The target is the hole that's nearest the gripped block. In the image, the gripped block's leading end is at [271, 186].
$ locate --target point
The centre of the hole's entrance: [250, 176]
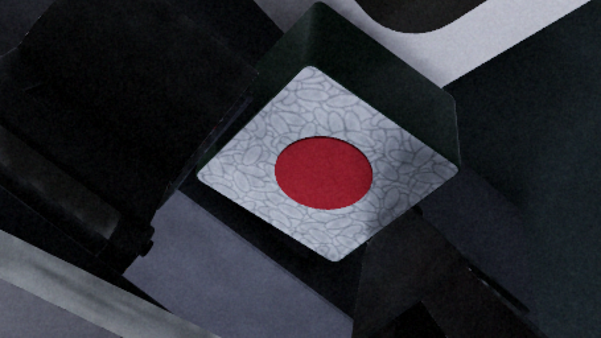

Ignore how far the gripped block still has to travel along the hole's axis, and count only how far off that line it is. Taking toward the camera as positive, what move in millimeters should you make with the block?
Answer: -2.9 mm
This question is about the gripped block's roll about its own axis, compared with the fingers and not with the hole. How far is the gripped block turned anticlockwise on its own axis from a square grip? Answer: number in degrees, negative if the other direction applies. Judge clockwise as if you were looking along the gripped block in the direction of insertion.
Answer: 10.0
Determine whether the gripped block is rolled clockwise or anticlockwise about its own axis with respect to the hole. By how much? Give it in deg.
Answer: anticlockwise, 3.7°
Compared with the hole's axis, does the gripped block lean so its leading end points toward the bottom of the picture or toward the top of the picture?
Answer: down
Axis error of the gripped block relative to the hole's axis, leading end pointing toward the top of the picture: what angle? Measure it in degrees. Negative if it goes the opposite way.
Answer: -2.3
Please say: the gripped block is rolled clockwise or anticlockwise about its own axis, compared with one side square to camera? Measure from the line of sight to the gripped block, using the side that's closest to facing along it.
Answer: anticlockwise
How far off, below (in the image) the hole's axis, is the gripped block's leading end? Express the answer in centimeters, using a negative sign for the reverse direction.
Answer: 0.46
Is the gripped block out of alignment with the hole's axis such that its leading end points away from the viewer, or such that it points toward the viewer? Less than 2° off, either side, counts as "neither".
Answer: away
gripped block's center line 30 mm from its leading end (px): [366, 103]
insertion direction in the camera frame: [-0.64, 0.57, 0.51]
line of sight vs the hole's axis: 54.8°
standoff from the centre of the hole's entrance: 0.47 cm
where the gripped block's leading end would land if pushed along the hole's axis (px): [257, 197]
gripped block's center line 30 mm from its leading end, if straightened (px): [373, 105]
